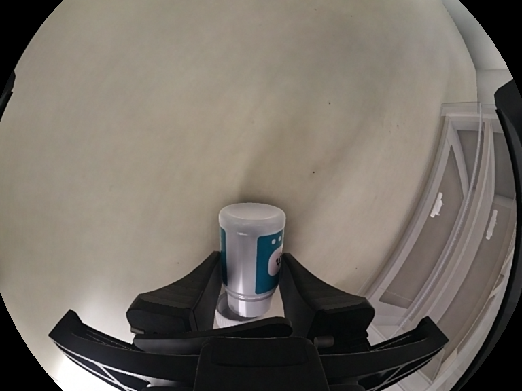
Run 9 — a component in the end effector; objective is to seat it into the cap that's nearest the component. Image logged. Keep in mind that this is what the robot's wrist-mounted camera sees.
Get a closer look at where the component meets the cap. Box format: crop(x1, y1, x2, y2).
crop(130, 150, 330, 350)
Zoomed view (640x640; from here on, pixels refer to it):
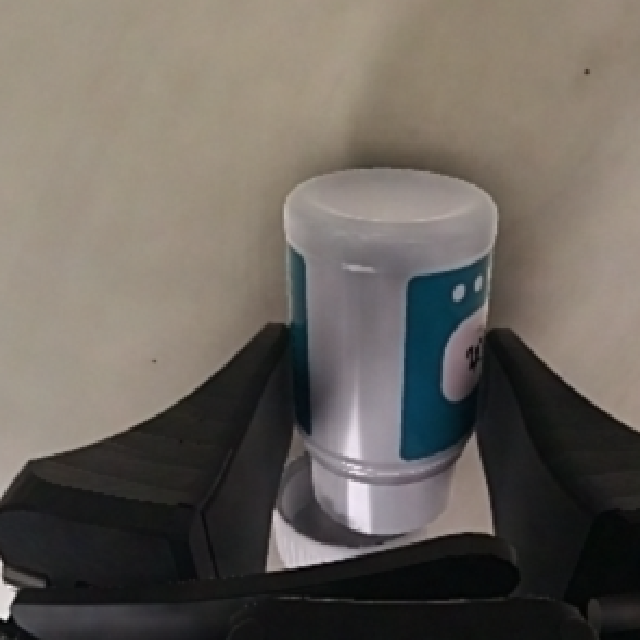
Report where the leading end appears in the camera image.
(383, 484)
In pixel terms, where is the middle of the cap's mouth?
(351, 490)
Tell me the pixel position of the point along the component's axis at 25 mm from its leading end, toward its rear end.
(385, 397)
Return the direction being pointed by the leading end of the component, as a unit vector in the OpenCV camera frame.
[-0.04, 0.98, 0.21]
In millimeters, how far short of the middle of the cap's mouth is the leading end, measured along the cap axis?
2.4 mm
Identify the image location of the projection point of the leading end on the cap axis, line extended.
(351, 483)
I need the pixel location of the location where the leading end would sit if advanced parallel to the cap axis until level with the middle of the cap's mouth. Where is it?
(383, 491)
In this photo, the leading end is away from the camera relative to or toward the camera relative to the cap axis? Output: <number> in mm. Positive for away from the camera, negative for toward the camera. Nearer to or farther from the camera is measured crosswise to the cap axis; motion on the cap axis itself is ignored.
0.0
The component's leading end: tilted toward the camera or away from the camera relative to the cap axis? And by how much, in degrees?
0.4° away
